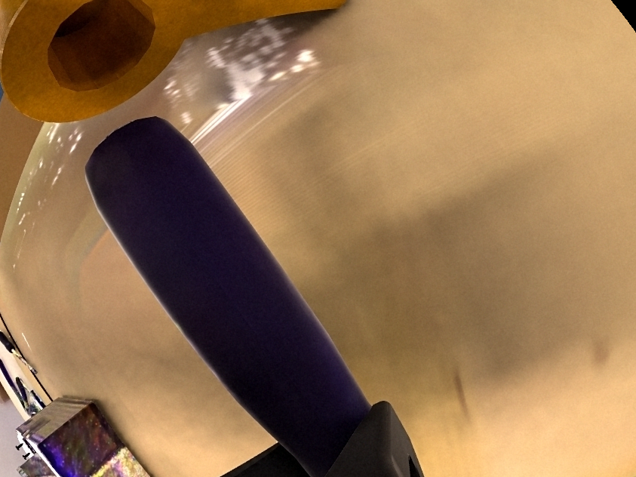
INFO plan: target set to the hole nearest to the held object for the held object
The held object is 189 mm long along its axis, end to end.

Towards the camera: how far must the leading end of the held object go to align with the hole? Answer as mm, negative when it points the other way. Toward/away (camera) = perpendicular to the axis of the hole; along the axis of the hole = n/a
+9
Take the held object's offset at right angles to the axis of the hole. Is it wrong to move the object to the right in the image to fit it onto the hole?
No
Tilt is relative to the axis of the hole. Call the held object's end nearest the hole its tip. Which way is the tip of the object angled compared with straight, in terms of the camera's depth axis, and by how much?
Toward the camera, 5°
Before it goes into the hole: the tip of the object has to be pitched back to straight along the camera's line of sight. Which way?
Away from the lens
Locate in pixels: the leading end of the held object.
[122, 143]
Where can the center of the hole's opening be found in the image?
[103, 45]
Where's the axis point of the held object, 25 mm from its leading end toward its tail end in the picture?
[188, 241]
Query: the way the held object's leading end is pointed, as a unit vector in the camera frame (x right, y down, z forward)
[-0.57, -0.80, -0.15]
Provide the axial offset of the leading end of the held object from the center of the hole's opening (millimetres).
19
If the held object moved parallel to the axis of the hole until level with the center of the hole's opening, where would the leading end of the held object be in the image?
[87, 90]
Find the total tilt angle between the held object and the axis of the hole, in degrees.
5
